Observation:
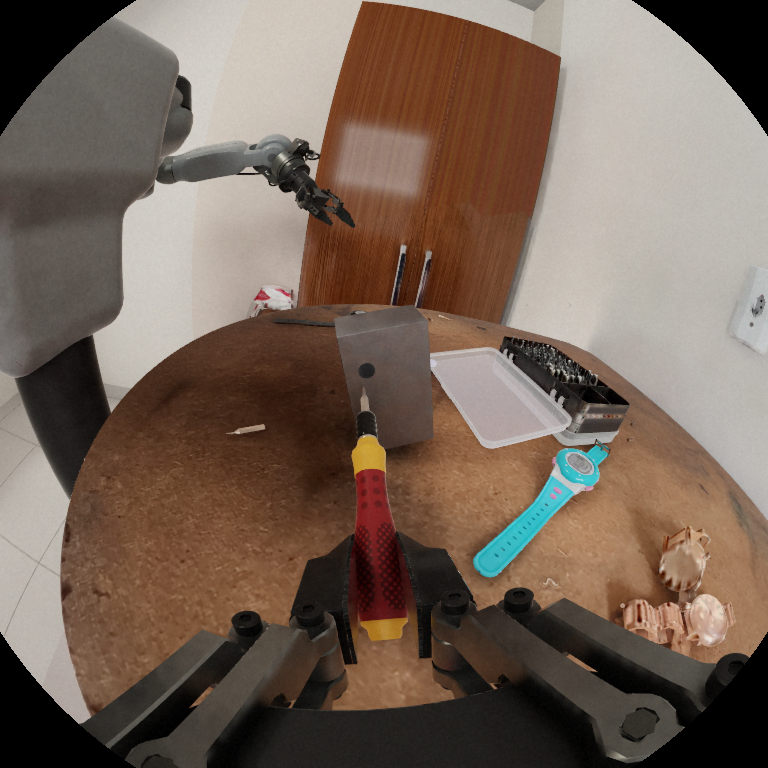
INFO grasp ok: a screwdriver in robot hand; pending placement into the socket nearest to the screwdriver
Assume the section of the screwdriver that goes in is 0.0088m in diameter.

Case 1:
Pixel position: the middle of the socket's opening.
x=366, y=370
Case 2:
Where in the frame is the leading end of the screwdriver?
x=363, y=387
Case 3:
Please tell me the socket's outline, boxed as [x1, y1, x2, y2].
[358, 363, 375, 378]
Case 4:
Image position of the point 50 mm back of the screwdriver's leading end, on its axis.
x=369, y=467
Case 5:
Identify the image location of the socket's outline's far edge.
x=368, y=378
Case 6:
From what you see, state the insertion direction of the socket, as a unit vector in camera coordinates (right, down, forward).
[-0.18, -0.49, 0.85]
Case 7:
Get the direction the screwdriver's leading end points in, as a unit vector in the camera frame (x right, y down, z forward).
[-0.10, -0.70, 0.70]
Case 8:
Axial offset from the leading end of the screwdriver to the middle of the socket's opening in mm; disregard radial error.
12.3 mm
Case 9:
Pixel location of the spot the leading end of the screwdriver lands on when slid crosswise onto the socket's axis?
x=369, y=381
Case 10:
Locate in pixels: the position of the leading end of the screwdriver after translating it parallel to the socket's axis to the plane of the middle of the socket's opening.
x=360, y=376
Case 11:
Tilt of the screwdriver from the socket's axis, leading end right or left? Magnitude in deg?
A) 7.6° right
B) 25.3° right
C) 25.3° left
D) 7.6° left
A
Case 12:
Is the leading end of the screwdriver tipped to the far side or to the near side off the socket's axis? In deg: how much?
Near side, 13.8°
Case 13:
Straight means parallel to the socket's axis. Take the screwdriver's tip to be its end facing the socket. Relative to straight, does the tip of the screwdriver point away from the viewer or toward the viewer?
toward
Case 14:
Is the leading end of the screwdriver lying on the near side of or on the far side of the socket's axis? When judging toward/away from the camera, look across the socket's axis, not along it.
Far side
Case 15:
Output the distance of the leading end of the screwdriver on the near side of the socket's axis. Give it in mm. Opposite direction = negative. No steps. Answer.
-2.8
